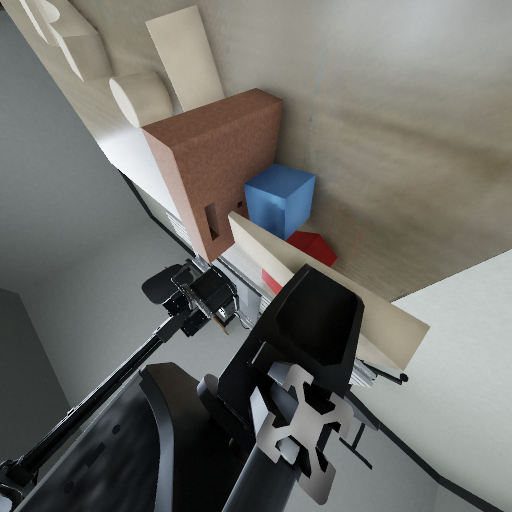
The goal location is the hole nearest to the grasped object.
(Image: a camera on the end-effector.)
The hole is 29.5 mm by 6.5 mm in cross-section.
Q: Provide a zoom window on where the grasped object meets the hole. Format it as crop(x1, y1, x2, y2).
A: crop(150, 80, 450, 380)
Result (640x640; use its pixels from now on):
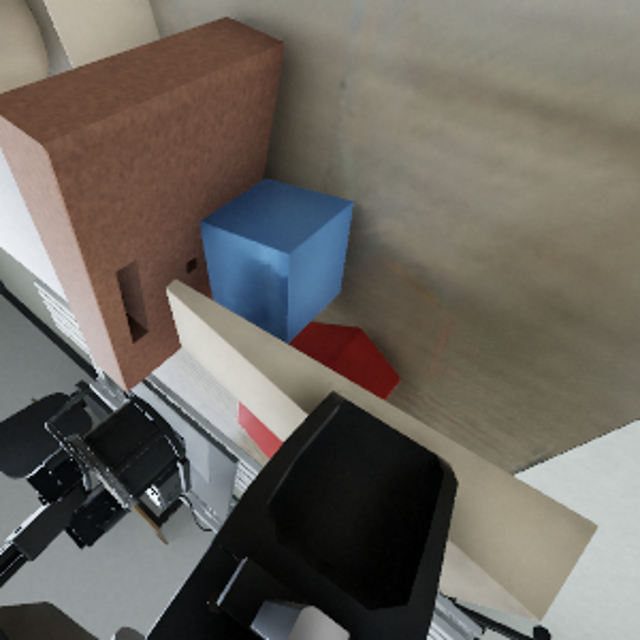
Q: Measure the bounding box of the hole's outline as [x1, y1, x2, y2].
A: [115, 258, 149, 344]
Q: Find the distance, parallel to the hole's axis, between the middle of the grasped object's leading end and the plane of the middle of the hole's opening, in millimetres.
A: 11.3 mm
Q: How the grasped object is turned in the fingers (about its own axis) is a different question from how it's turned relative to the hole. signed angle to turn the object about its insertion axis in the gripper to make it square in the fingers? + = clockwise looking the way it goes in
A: +8°
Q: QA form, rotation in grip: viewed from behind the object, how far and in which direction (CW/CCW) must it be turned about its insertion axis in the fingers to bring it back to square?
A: 8° CW
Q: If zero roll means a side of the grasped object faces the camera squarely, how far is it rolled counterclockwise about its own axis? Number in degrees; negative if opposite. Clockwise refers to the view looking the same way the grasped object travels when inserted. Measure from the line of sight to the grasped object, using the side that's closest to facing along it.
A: -20
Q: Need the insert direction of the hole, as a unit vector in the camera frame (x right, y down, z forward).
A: [-0.74, -0.61, 0.28]
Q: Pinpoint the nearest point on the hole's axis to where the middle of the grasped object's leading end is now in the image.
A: (163,330)
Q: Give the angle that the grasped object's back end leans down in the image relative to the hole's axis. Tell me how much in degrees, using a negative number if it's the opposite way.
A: -1
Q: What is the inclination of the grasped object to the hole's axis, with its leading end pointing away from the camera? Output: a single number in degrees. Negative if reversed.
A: -1
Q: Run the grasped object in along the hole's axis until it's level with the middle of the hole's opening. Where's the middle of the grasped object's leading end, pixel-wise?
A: (149,293)
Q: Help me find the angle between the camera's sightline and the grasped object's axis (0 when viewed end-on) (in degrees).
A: 63
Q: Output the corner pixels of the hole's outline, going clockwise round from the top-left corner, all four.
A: (115,272), (136,258), (149,331), (133,344)
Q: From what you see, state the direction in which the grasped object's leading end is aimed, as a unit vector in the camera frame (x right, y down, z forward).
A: [-0.76, -0.60, 0.27]
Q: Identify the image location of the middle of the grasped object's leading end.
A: (178,316)
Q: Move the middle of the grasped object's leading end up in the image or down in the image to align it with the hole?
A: down
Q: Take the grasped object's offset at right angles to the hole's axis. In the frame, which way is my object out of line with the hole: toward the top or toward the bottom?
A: top
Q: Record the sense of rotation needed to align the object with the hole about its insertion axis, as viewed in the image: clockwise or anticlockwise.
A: clockwise
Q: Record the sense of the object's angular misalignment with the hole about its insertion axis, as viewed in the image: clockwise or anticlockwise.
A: anticlockwise
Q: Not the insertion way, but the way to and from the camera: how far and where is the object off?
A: 1.6 mm too far from the camera
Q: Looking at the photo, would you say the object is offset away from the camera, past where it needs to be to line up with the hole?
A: Yes
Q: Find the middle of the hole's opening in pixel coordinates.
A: (134,306)
